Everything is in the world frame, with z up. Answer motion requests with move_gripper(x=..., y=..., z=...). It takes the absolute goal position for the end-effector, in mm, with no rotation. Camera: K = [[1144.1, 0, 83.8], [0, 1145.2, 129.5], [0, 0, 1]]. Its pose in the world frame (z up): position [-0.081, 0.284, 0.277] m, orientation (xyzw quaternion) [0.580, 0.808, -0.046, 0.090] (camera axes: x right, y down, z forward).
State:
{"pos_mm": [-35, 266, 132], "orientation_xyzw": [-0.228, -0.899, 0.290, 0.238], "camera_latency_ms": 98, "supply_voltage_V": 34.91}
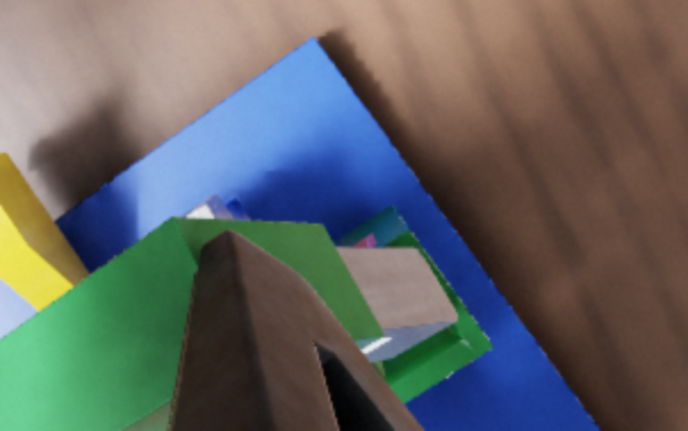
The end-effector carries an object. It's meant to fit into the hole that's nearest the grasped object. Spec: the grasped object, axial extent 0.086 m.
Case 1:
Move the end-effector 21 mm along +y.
move_gripper(x=-35, y=287, z=132)
